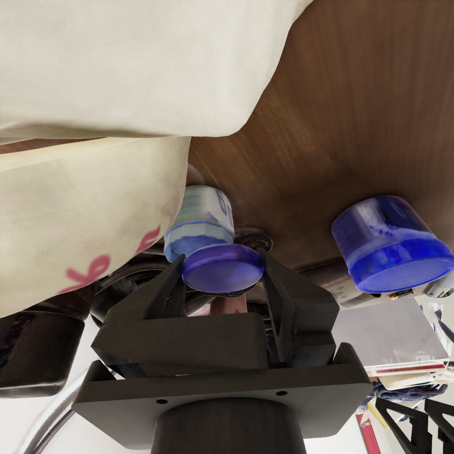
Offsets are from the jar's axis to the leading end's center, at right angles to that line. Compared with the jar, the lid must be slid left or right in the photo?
Left
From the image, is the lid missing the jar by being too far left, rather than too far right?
No
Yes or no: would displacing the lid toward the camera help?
Yes
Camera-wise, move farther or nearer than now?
Nearer
